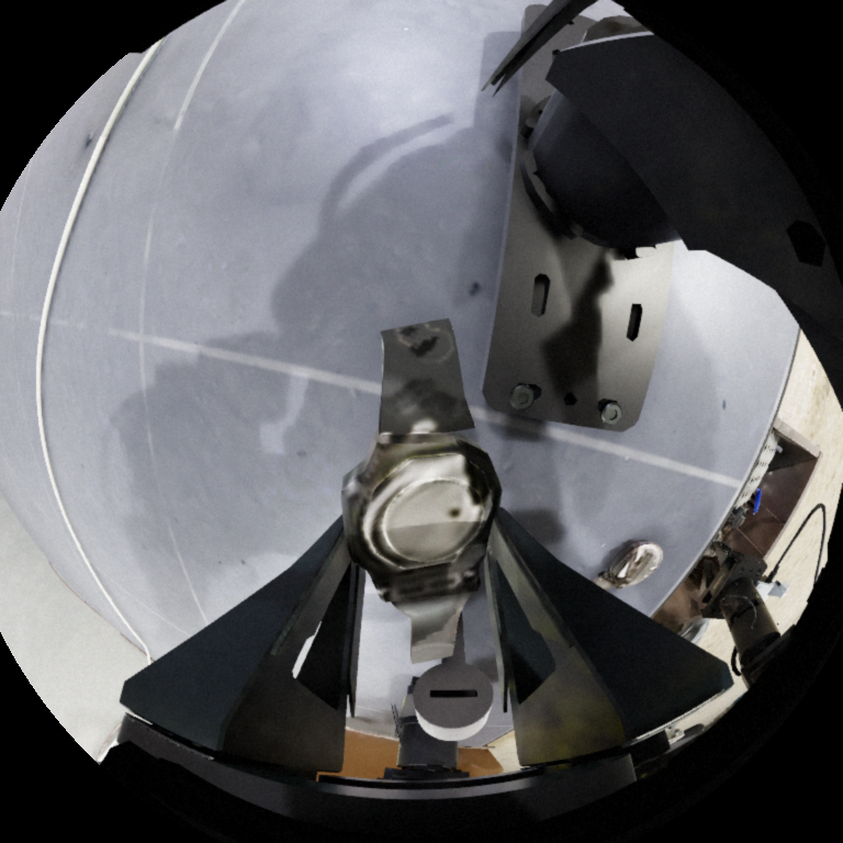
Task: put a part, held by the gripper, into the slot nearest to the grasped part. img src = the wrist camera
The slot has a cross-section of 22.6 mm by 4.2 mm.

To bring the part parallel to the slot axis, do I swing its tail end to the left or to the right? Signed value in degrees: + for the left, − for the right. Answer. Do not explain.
0.3
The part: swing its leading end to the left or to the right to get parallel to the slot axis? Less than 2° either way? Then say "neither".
neither
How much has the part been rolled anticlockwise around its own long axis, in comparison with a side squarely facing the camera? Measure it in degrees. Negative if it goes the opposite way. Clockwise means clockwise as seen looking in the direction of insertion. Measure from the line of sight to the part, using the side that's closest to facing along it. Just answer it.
11.2
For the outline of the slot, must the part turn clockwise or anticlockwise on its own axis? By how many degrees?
Clockwise, 17.2°
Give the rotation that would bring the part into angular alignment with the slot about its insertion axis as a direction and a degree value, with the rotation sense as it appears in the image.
clockwise 17.2 deg
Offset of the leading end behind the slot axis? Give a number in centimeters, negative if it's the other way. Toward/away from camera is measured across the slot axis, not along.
1.73
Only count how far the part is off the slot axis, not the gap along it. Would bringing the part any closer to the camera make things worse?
No
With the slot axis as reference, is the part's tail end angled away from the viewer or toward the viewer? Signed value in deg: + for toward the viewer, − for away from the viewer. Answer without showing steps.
0.4
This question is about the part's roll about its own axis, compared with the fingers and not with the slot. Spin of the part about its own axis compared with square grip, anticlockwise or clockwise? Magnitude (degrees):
Anticlockwise, 12.4°
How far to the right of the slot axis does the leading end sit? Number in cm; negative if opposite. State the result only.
-0.95
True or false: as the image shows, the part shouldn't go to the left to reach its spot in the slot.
True
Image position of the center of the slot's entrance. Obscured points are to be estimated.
[453, 693]
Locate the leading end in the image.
[432, 659]
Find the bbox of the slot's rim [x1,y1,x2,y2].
[429, 689, 477, 697]
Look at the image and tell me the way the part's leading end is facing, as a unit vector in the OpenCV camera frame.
[0.05, 0.93, 0.35]
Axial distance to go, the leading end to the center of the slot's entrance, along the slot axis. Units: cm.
0.73 cm
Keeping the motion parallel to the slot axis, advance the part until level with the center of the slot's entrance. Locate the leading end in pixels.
[432, 665]
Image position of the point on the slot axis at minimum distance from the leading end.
[453, 688]
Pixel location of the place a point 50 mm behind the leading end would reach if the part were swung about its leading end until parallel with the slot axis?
[427, 600]
